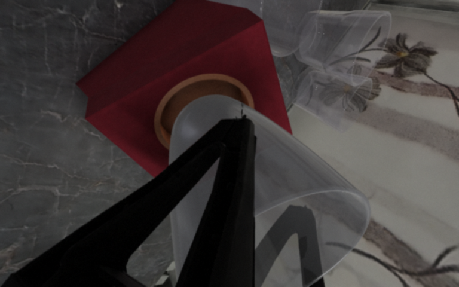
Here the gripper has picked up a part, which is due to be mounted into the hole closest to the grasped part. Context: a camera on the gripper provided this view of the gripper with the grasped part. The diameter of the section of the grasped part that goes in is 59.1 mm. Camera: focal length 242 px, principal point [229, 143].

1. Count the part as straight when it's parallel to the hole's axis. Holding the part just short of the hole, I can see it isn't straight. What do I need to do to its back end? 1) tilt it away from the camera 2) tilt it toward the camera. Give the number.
1
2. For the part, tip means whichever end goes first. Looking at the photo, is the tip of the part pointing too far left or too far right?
It's pointing too far left.
